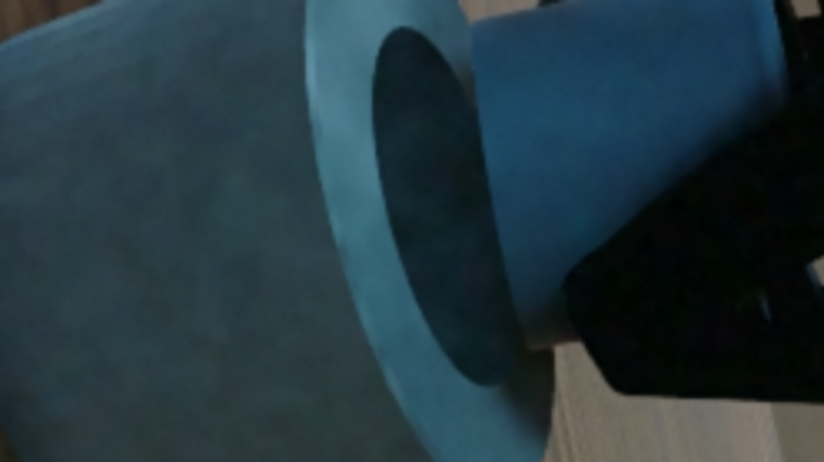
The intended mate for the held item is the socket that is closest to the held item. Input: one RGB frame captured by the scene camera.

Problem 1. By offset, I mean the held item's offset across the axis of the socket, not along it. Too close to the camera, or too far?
Too close.

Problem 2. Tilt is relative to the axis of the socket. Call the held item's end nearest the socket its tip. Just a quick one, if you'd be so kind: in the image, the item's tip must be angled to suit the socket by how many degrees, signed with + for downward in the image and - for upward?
+5°

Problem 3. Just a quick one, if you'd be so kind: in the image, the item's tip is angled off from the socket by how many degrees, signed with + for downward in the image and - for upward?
-5°

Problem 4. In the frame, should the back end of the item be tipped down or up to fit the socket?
up

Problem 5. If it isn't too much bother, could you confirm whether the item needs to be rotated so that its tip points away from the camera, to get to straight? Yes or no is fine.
Yes

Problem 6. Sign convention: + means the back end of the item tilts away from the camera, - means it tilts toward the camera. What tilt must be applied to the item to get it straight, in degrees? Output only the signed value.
-12

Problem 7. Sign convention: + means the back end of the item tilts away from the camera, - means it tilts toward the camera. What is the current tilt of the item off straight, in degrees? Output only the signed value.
+12
